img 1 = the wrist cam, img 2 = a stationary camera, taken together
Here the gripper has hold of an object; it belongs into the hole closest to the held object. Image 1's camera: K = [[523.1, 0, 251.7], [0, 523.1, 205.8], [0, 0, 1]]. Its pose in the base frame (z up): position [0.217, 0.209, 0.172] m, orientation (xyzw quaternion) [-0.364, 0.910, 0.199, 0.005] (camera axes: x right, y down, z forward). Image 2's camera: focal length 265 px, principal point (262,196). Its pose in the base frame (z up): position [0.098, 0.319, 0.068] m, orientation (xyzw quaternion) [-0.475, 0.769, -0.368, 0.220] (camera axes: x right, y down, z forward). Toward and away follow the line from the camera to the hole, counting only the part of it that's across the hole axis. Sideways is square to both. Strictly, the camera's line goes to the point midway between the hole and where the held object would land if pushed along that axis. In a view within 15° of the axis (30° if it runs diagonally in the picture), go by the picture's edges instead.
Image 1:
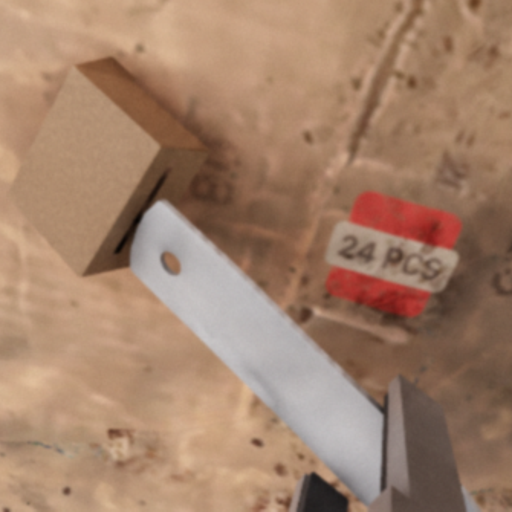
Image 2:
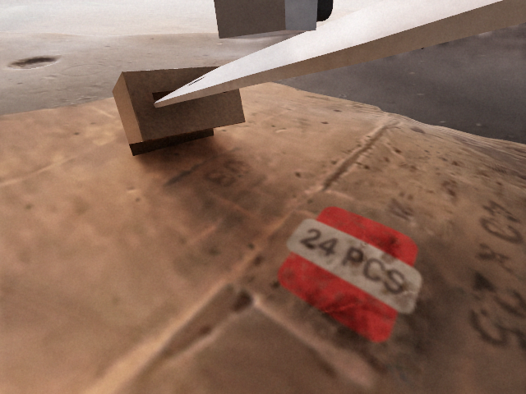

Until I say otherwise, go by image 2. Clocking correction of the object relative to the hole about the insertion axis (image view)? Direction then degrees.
CW 20.0 deg
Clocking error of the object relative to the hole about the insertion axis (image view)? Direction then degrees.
CCW 20.0 deg
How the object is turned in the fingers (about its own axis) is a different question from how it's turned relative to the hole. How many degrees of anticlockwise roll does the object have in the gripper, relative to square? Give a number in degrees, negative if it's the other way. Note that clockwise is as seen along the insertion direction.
19.7
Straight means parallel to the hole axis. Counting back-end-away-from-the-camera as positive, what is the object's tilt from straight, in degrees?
-3.5 degrees
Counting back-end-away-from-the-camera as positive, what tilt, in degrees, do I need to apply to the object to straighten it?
3.5 degrees
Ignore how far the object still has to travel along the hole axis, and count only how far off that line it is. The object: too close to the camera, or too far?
Too close
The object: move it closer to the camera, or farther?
Farther
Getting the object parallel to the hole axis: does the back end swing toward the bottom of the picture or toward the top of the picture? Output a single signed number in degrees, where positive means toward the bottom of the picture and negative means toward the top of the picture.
-4.0
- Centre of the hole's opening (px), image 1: (141,212)
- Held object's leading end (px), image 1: (139,227)
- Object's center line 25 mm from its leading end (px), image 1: (196,284)
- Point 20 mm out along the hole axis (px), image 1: (185,255)
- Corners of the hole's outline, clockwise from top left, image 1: (166,167), (172,167), (119,253), (112,254)
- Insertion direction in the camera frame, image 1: [-0.70, -0.63, 0.33]
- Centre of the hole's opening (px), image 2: (192,92)
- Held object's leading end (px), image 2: (186,87)
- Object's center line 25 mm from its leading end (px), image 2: (208,79)
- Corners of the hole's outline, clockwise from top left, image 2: (151,92), (225,85), (227,92), (154,100)
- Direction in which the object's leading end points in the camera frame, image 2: [-0.55, -0.23, 0.81]
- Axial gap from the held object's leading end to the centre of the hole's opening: 3.2 mm
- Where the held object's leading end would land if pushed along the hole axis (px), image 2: (183,88)
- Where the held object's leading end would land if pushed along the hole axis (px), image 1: (132,221)
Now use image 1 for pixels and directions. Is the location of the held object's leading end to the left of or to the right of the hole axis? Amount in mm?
3.9 mm left
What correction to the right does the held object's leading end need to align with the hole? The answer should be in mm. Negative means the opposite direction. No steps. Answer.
3.9
